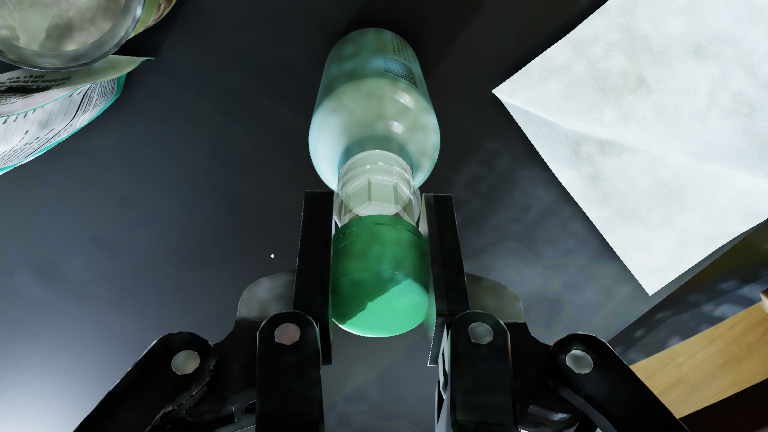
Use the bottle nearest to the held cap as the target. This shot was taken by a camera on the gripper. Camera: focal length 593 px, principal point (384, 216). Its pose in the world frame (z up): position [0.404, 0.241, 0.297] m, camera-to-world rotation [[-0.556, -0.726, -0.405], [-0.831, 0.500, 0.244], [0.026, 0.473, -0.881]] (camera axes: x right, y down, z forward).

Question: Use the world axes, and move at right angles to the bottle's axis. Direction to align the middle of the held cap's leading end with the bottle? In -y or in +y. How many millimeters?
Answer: 0 mm
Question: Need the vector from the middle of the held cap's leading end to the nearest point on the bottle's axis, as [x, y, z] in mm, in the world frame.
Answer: [0.4, -0.5, 0.0]
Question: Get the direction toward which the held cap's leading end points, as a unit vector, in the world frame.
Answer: [0.21, -0.13, -0.97]
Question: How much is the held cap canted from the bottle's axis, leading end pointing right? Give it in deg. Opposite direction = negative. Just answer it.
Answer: 0
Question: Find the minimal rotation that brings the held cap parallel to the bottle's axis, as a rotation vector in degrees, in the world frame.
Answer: [8, 12, 0]
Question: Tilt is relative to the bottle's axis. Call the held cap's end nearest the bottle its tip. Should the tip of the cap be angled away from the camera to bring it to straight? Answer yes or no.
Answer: yes
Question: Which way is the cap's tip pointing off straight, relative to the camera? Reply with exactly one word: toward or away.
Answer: toward
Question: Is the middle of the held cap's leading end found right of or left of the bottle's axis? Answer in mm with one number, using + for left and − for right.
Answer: 0
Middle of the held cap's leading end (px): (377, 250)
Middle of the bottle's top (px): (377, 235)
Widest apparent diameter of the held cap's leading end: 98 px
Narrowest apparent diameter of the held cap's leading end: 68 px
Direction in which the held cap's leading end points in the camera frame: [-0.03, -0.68, 0.73]
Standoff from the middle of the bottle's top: 6 mm
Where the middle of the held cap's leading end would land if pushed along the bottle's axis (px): (377, 237)
